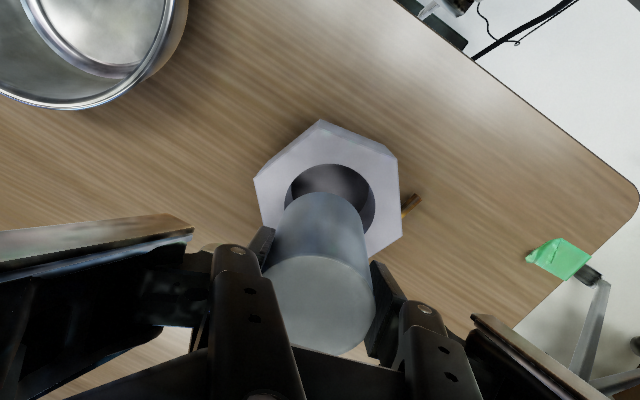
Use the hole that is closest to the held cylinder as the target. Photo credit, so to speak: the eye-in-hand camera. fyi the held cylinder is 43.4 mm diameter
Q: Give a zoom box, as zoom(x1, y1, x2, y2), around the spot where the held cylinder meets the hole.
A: zoom(180, 120, 390, 330)
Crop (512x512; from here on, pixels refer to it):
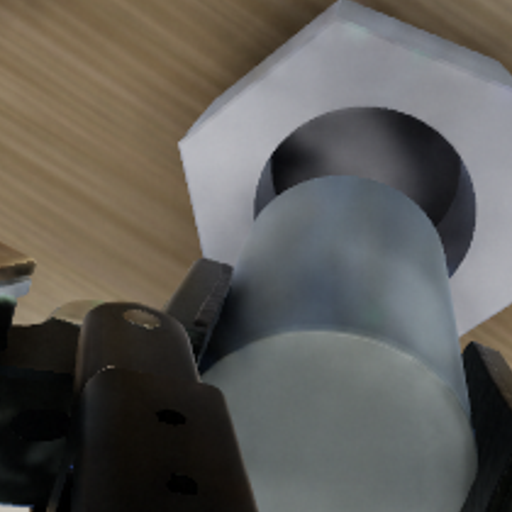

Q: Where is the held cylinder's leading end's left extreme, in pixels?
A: (242, 265)

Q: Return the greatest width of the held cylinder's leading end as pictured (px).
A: 203 px

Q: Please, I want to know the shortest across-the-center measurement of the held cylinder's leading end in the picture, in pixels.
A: 182 px

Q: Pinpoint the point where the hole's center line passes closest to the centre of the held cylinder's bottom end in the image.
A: (364, 222)

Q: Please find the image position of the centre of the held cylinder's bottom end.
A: (343, 270)

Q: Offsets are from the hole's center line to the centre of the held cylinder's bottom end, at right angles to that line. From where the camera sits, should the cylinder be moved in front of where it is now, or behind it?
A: in front

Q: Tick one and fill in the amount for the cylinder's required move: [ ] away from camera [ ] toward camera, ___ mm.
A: Toward camera, 11.2 mm

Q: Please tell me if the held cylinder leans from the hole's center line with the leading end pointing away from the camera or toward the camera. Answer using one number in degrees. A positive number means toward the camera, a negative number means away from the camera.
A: 1

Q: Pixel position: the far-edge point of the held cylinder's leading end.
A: (340, 358)

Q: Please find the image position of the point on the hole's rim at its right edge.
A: (476, 220)

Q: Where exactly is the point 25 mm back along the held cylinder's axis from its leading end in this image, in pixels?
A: (336, 330)

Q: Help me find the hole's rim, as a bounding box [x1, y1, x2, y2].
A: [254, 106, 475, 314]

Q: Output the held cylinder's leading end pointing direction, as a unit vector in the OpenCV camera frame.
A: [0.05, -0.35, 0.93]

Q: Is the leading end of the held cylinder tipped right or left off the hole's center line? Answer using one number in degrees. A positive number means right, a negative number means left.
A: 1

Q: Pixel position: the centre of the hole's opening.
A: (364, 215)

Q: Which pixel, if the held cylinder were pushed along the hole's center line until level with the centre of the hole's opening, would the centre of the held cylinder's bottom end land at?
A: (343, 262)
